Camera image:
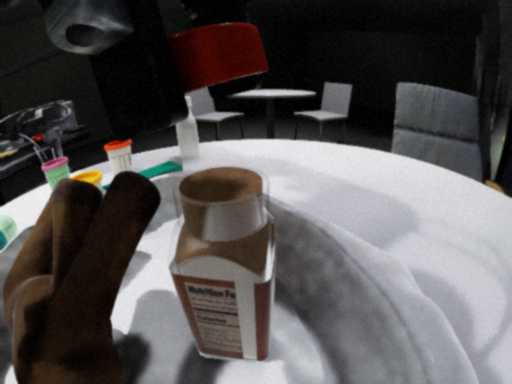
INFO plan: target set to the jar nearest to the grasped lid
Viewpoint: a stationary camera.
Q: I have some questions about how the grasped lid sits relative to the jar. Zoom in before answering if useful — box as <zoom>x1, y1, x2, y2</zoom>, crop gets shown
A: <zoom>70, 10, 350, 290</zoom>
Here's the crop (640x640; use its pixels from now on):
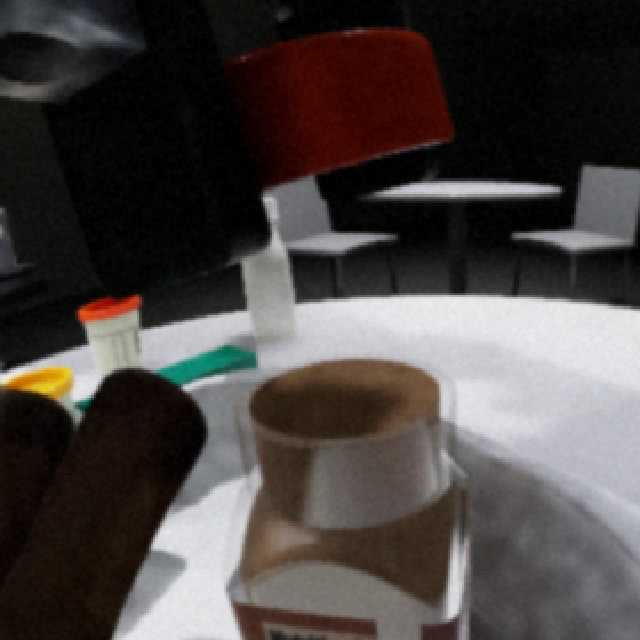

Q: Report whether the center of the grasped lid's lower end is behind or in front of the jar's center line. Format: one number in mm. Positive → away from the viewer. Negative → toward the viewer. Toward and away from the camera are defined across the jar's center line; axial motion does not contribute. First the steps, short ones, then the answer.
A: Leading end at (303, 178), jar at (344, 391)
Gap along the axis ≈ 35.8 mm
Pushed straight on, it lands at (323, 408)
Its miss has a component of 14.5 px toward the viewer
Scale that way ≈ 2.48 px/mm
Offset = 14.5 / 2.48 = 5.8 mm
So: -5.8
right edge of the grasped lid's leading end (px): (453, 139)
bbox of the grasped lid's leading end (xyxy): [154, 139, 454, 229]
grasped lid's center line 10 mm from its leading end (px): (284, 112)
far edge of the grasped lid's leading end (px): (306, 178)
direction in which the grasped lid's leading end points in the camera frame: [0.24, 0.87, 0.43]
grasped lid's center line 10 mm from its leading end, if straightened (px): (299, 109)
